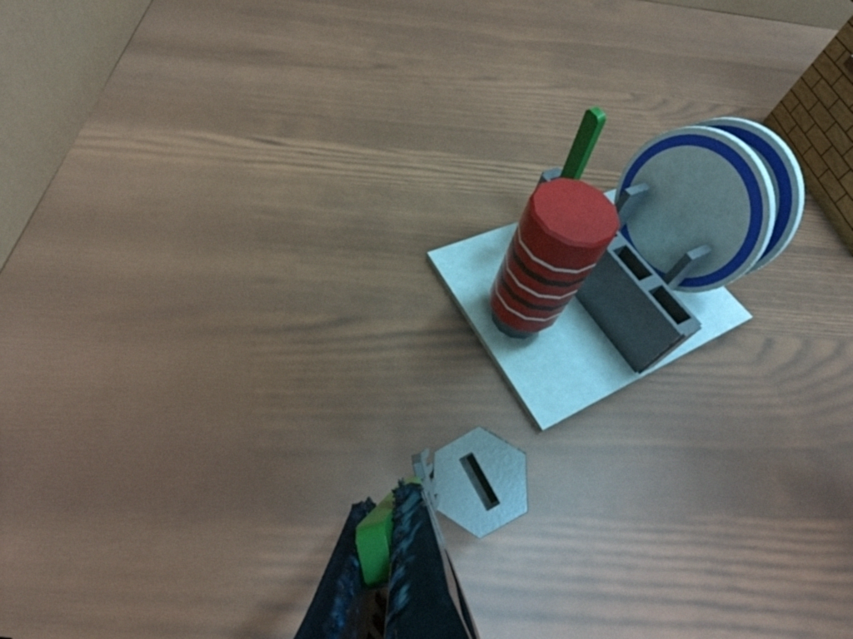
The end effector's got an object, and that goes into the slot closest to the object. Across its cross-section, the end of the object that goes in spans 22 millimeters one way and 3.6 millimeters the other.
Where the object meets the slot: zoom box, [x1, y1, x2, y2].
[330, 380, 530, 580]
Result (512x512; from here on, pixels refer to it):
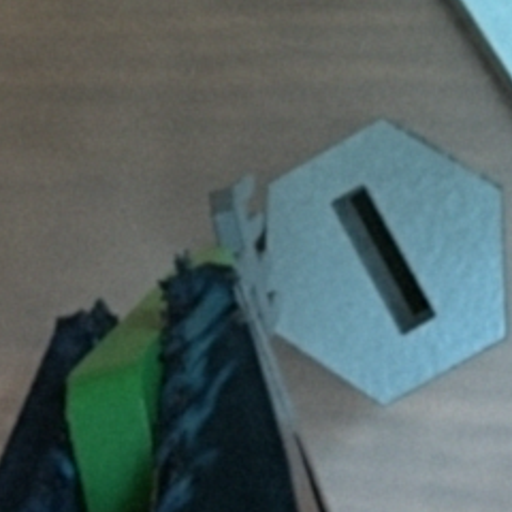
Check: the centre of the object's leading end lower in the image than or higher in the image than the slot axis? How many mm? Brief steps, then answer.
Leading end at (258, 237), slot at (382, 258)
Gap along the axis ≈ 20.2 mm
Pushed straight in, it lands at (280, 230)
Its miss has a component of 26.2 px up in the image
Scale that way ≈ 5.84 px/mm
Offset = 26.2 / 5.84 = 4.5 mm
=> 4.5 mm higher
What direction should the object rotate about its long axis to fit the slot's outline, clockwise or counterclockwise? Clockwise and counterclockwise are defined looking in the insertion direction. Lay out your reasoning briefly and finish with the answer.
Across its leading end, its midline runs from (243, 176) to (273, 300)
Matched to the slot, that would run from (228, 182) to (288, 294)
So it's rolled about 15° clockwise
=> counterclockwise
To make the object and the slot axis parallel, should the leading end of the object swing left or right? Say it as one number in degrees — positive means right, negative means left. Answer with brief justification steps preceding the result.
Leading end at (258, 237)
50 mm back along its center line: (221, 294)
If it were straight, that would be at (180, 263)
The difference has a component of 40.6 px right
At about 7.7 px/mm, that's 40.6 / 7.7 = 5.3 mm
Its back end leans asin(5.3 / 50) = 6° that way, so its leading end points left
=> 6
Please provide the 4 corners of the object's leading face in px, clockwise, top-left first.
(232, 179), (253, 173), (284, 297), (263, 303)
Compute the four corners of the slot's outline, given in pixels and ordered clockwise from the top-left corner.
(329, 202), (363, 182), (437, 316), (402, 337)
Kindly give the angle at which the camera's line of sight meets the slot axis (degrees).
7
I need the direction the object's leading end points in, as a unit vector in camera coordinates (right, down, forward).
[0.10, 0.18, 0.98]
